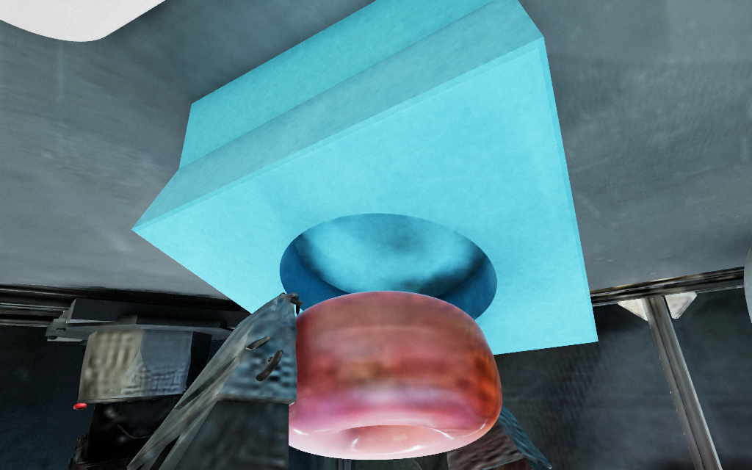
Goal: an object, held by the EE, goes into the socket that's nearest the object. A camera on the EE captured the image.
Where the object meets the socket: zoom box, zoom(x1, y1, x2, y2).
zoom(150, 10, 610, 470)
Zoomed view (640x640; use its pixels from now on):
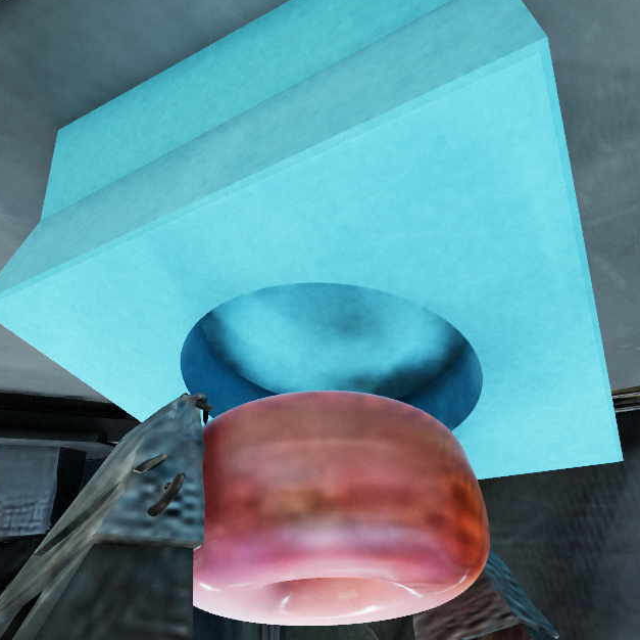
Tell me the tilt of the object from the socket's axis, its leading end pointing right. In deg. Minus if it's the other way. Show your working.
Leading end at (319, 453)
20 mm back along its center line: (323, 559)
If it were straight, that would be at (310, 558)
The difference has a component of 12.6 px right
At about 5.64 px/mm, that's 12.6 / 5.64 = 2.2 mm
Its back end leans asin(2.2 / 20) = 6° that way, so its leading end points left
=> -6
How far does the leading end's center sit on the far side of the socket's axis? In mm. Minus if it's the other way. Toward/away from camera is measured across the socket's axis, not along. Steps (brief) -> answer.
Leading end at (319, 453), socket at (327, 390)
Gap along the axis ≈ 11.1 mm
Pushed straight in, it lands at (323, 407)
Its miss has a component of 17.2 px away from the camera
Scale that way ≈ 2.53 px/mm
Offset = 17.2 / 2.53 = 6.8 mm
=> 6.8
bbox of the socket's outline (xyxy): [180, 283, 482, 458]
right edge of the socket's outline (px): (476, 403)
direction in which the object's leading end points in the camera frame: [-0.02, -0.74, 0.68]
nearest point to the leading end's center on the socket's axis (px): (323, 438)
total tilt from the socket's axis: 6°
